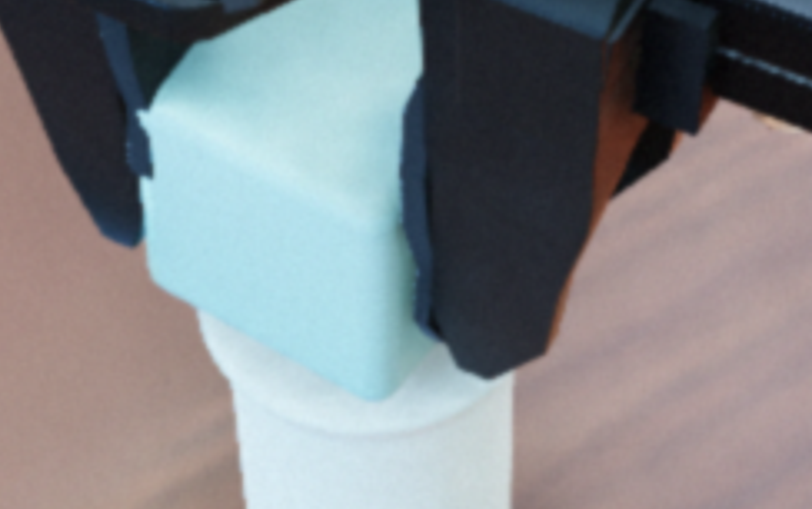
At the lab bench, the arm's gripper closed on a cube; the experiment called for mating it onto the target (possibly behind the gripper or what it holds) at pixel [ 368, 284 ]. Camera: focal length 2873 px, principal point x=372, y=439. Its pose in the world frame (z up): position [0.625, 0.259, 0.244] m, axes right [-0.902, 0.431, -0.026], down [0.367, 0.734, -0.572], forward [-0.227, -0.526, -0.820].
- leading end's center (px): x=345, y=257
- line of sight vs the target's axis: 38.0 deg
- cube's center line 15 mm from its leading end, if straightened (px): x=338, y=142
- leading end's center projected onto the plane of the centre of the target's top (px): x=345, y=271
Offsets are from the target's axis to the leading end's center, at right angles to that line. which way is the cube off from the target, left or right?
left
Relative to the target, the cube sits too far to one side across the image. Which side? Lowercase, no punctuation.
left
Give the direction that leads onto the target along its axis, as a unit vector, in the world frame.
[0.00, 0.00, -1.00]
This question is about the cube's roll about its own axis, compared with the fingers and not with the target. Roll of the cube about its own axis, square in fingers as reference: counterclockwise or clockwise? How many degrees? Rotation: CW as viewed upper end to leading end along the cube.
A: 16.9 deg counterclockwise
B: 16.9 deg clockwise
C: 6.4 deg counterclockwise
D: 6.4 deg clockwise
D
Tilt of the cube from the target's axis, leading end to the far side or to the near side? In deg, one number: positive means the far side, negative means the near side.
-0.7
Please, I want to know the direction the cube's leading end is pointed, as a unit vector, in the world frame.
[0.02, 0.00, -1.00]
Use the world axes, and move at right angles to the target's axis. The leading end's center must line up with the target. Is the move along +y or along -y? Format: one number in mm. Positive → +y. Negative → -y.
2.2
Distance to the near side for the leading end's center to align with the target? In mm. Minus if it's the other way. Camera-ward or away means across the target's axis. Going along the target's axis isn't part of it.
1.6
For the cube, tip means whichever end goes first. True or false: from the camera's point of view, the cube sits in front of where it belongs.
False
